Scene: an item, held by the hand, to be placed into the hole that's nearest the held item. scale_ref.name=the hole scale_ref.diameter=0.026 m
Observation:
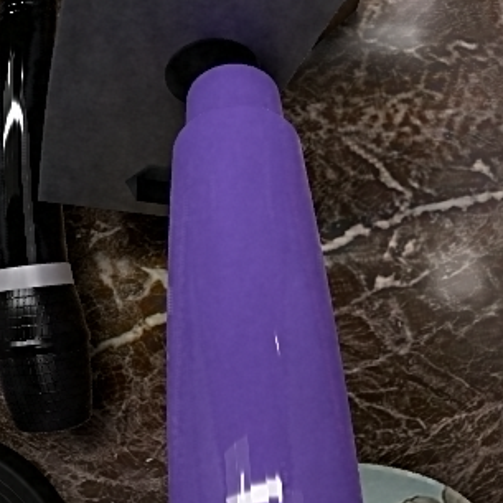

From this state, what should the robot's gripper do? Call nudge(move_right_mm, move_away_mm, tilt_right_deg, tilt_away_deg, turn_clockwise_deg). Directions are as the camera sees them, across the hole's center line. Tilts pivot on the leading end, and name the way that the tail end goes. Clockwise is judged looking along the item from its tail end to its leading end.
nudge(-4.9, -5.5, 1, 4, 0)
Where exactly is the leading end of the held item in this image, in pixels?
[232, 98]
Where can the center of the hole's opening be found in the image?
[212, 75]
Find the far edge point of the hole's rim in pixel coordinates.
[216, 108]
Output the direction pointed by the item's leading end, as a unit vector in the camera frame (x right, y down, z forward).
[-0.08, -0.87, 0.49]
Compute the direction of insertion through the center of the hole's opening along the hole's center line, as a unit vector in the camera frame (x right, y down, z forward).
[-0.10, -0.90, 0.42]
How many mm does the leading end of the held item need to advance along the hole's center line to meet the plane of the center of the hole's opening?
4.0 mm
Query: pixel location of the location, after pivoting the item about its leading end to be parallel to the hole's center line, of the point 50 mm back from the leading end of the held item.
[249, 261]
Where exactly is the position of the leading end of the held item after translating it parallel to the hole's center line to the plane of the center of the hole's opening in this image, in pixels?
[231, 88]
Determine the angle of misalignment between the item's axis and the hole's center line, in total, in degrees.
4°
